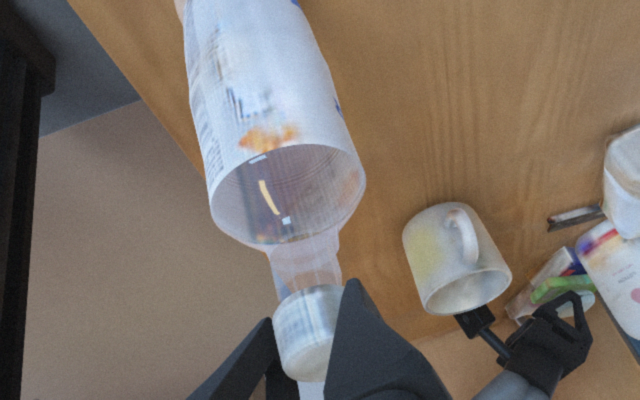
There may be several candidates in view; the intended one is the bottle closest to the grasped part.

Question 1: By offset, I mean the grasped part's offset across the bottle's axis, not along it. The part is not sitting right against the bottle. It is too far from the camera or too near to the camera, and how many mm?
Too near to the camera, by 2 mm.
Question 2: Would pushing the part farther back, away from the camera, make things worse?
No
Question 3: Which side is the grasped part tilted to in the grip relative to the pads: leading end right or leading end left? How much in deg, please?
left, 1.7°
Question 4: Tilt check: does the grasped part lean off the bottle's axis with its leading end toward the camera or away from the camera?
away
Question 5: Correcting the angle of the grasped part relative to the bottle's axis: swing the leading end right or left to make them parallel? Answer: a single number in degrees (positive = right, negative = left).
0.0
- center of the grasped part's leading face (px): [315, 308]
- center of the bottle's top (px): [309, 287]
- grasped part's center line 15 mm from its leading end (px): [326, 348]
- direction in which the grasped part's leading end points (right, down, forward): [-0.23, -0.70, 0.67]
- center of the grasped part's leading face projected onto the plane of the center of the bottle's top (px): [309, 285]
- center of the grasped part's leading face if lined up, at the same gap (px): [315, 310]
